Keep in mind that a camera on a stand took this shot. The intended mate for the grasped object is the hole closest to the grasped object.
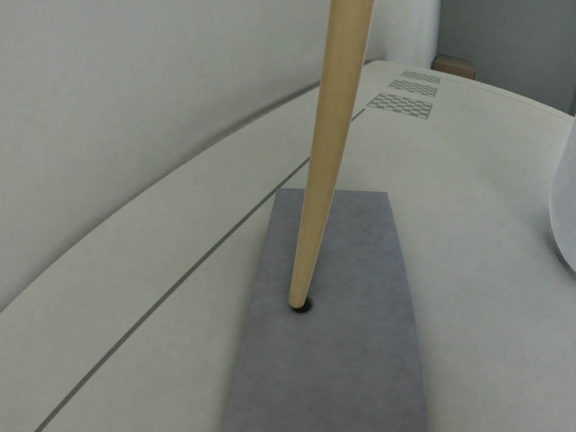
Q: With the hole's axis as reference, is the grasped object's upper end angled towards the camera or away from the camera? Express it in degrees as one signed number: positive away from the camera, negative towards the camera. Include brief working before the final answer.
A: If it were straight, the grasped object would be seen about 33° from end-on
It's seen about 25° from end-on
Its upper end leans 33 - 25 = 8° towards the camera, so its bottom points away from the camera
So: -8

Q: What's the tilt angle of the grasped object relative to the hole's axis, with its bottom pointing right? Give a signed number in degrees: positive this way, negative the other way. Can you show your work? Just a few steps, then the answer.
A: Bottom at [296, 301]
50 mm back along its center line: [321, 181]
If it were straight, that would be at [290, 158]
The difference has a component of 28.9 px right
At about 5.35 px/mm, that's 28.9 / 5.35 = 5.4 mm
Its upper end leans asin(5.4 / 50) = 6° that way, so its bottom points left
So: -6

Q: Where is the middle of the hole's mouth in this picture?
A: [301, 304]

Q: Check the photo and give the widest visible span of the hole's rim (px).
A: 20

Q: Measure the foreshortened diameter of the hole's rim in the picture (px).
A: 17

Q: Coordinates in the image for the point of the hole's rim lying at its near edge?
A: [301, 313]

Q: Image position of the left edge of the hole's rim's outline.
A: [291, 304]

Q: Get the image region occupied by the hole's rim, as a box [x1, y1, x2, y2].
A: [291, 296, 311, 313]

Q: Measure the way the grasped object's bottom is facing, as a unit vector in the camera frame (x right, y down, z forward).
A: [-0.07, 0.66, 0.74]

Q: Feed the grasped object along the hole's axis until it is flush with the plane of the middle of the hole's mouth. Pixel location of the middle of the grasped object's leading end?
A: [296, 305]
